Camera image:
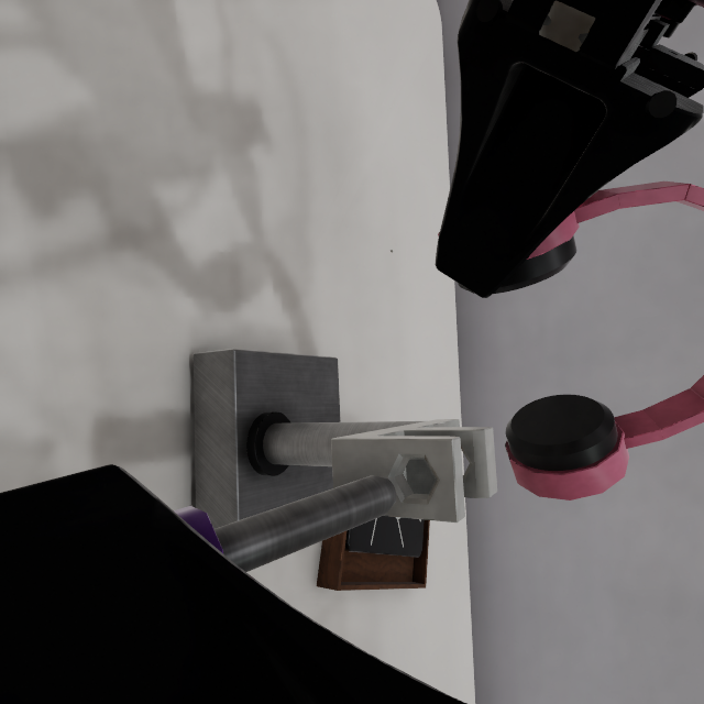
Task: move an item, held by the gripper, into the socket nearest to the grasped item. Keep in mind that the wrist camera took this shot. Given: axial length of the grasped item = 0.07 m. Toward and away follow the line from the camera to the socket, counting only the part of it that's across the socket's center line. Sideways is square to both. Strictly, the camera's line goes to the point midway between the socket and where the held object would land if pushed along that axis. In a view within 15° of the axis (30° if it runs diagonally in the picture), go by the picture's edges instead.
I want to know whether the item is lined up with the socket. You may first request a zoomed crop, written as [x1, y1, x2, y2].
[220, 400, 440, 620]
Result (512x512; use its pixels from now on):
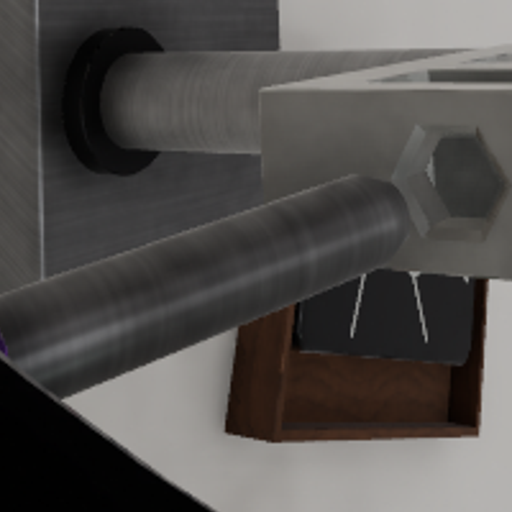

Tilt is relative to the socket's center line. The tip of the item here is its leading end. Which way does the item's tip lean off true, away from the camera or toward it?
Toward

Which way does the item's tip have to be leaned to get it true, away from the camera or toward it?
Away
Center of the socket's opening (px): (448, 181)
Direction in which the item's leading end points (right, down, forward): [0.79, -0.10, 0.61]
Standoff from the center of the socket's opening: 13.5 mm
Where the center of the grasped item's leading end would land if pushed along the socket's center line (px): (451, 184)
